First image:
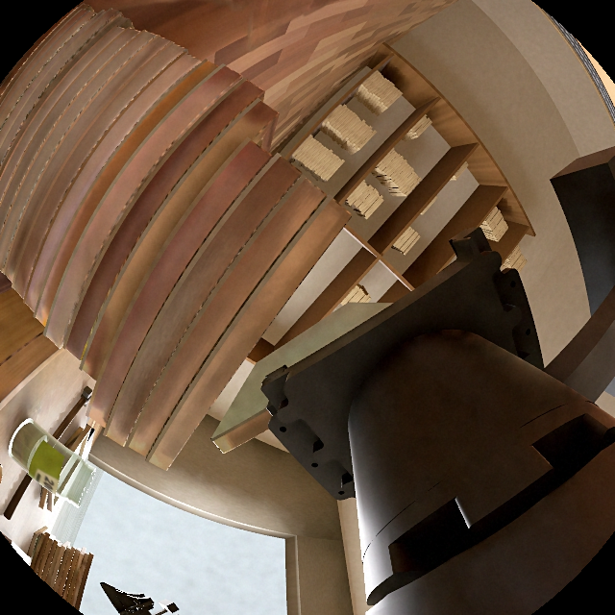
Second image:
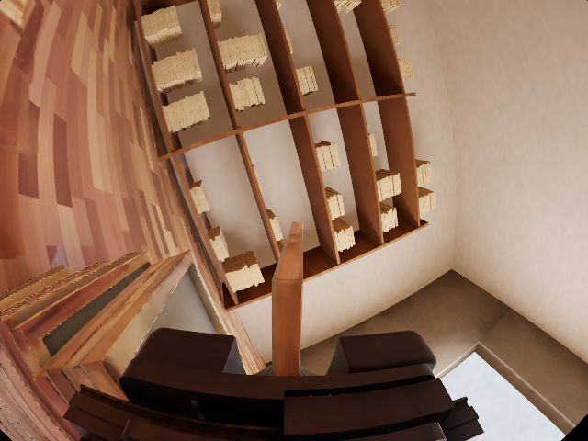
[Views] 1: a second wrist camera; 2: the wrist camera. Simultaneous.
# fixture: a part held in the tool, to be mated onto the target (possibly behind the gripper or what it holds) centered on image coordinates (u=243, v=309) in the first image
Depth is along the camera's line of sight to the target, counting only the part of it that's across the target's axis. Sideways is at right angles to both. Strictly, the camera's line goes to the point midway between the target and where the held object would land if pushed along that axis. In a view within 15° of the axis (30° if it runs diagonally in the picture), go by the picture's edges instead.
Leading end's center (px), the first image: [305, 346]
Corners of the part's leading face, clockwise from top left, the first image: [256, 362], [348, 302], [420, 303], [210, 439]
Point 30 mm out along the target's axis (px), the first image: [272, 329]
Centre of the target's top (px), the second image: [210, 360]
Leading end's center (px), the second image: [285, 319]
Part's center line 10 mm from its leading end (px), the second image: [296, 320]
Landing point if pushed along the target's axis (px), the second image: [212, 345]
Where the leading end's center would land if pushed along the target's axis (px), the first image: [243, 304]
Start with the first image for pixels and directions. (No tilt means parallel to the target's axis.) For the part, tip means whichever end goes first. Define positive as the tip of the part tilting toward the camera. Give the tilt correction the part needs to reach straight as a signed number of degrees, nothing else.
12
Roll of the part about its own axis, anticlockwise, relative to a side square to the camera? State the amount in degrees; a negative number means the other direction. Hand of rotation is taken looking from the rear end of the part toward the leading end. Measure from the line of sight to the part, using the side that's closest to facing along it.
3
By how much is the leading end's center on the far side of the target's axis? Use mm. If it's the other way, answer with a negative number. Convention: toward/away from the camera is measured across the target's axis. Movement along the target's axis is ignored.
26.5
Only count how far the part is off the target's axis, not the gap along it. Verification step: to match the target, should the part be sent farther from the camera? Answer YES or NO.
NO
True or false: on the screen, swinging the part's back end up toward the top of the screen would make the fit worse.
False
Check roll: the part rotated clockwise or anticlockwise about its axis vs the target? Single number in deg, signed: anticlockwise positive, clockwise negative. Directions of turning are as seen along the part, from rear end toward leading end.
-1
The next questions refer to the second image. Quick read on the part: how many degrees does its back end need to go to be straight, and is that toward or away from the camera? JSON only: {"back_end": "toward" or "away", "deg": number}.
{"back_end": "away", "deg": 3}
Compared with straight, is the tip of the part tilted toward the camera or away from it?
The tip is tilted 3° away from the camera.
